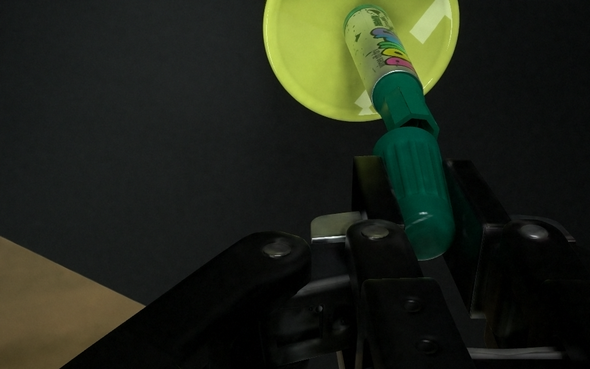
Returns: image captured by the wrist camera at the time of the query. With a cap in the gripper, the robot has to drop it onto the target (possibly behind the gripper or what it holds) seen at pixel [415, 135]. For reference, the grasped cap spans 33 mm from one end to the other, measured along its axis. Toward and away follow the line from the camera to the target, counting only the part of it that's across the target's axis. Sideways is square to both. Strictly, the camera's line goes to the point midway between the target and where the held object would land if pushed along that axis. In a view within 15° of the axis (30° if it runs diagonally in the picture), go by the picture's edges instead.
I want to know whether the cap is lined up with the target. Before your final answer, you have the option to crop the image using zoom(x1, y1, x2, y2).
zoom(280, 70, 490, 280)
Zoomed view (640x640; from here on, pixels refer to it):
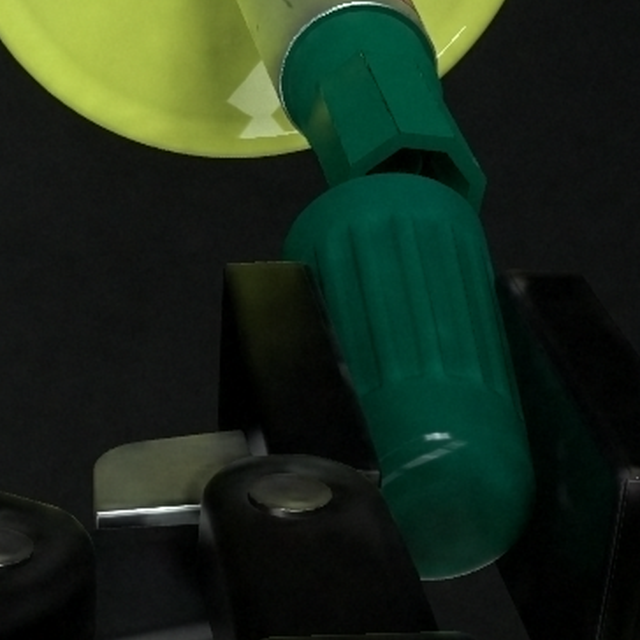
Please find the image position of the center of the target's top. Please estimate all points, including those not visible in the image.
[413, 199]
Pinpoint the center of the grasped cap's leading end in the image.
[380, 256]
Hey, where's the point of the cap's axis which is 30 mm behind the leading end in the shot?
[431, 496]
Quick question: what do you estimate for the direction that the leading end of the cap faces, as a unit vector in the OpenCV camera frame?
[0.00, -0.62, 0.78]
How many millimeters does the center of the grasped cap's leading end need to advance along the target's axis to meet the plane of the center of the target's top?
9.5 mm
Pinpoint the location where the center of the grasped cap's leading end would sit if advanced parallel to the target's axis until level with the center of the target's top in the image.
[363, 211]
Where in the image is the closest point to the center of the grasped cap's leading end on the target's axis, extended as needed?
[433, 243]
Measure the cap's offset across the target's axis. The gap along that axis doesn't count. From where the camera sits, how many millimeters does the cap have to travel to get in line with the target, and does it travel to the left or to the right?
4.5 mm, to the right
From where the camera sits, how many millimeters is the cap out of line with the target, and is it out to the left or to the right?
4.5 mm, to the left
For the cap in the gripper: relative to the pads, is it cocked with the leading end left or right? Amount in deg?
Right, 1 deg
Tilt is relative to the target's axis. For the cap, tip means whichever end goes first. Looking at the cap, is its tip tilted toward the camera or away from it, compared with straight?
toward
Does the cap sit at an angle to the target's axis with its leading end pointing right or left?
Right
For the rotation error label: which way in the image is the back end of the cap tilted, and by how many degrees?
Left, 6°
